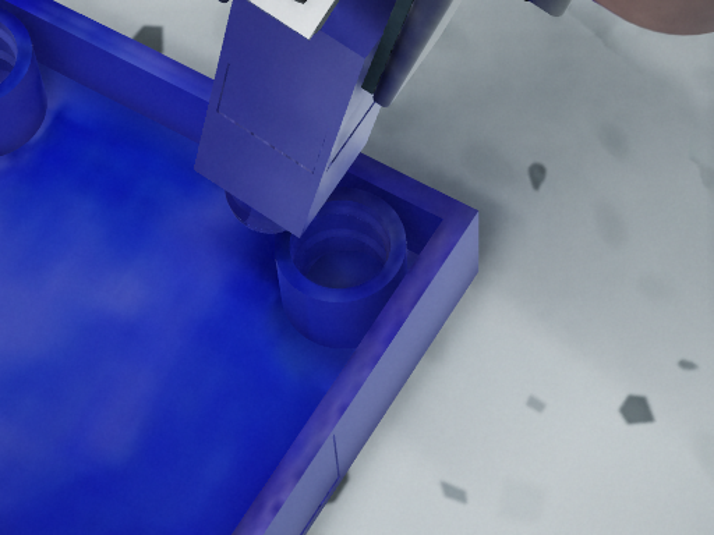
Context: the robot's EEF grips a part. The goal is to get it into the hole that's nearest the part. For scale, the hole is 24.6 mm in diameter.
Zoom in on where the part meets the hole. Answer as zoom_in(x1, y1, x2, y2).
zoom_in(0, 0, 420, 420)
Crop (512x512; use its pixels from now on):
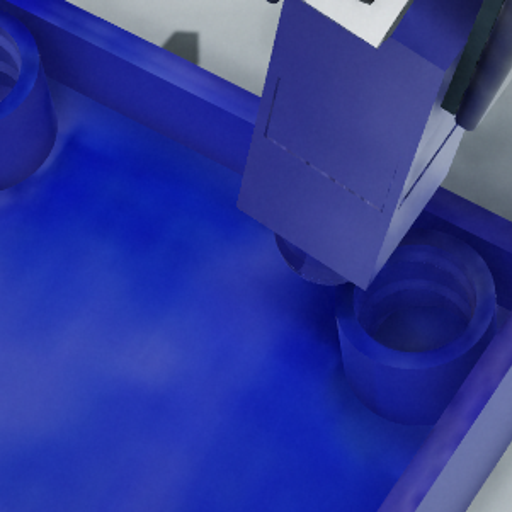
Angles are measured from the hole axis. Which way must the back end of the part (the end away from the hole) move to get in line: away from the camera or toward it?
Away from the camera
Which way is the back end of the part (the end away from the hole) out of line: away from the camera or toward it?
Toward it
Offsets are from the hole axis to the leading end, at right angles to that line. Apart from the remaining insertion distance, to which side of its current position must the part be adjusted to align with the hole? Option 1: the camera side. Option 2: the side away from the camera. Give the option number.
1
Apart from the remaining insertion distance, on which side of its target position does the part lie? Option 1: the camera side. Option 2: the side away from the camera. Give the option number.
2
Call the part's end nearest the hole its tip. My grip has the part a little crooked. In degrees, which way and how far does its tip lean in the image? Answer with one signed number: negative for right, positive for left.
10.0°
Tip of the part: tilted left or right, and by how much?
Left by 10.0°
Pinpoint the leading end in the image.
(327, 238)
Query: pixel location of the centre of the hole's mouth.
(414, 297)
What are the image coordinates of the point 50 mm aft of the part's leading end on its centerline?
(358, 139)
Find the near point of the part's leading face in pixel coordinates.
(331, 286)
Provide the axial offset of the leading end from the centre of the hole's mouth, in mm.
7.8 mm
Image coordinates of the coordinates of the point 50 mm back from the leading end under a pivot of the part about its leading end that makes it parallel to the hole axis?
(306, 102)
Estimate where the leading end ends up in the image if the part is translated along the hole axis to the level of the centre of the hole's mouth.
(329, 258)
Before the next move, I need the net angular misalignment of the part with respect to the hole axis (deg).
14.1°
